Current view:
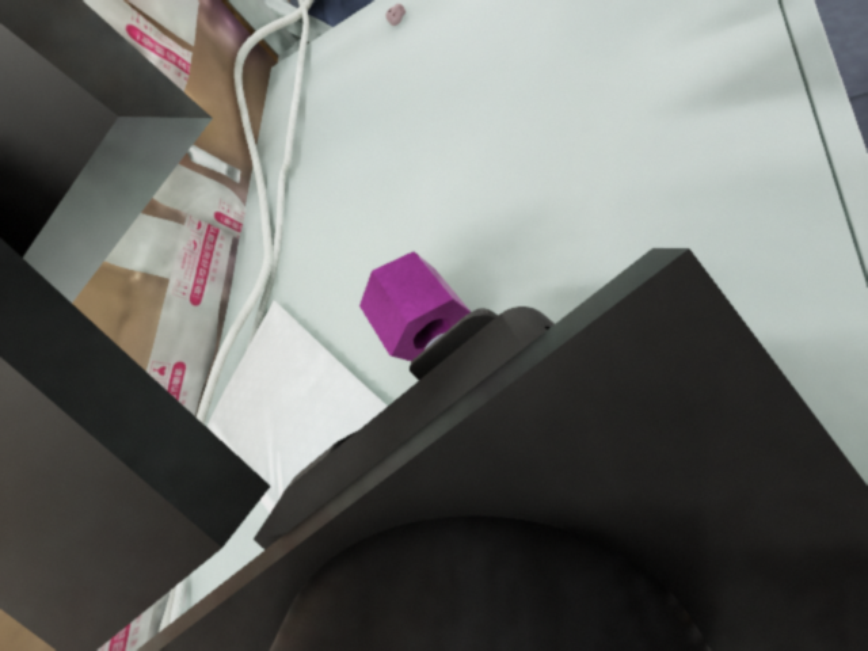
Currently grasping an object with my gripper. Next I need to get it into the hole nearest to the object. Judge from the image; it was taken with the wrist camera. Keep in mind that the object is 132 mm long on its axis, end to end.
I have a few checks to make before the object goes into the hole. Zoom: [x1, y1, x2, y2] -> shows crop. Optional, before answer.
[330, 260, 470, 400]
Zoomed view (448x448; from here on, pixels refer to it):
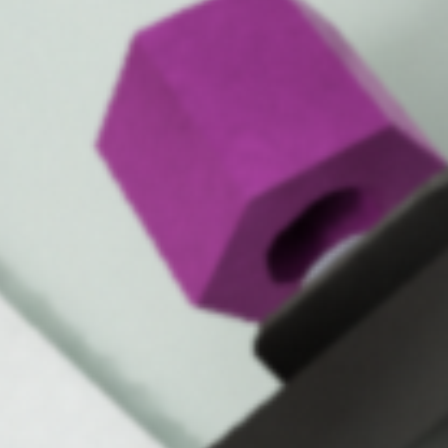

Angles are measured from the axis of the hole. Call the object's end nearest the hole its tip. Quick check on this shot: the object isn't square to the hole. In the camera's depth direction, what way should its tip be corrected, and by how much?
Away from the camera, 7°

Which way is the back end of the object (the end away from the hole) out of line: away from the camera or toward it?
Away from the camera
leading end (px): (338, 255)
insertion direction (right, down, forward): [-0.52, -0.71, 0.47]
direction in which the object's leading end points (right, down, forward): [-0.55, -0.76, 0.36]
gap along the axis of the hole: 4 mm
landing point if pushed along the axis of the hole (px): (325, 237)
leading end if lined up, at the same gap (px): (340, 253)
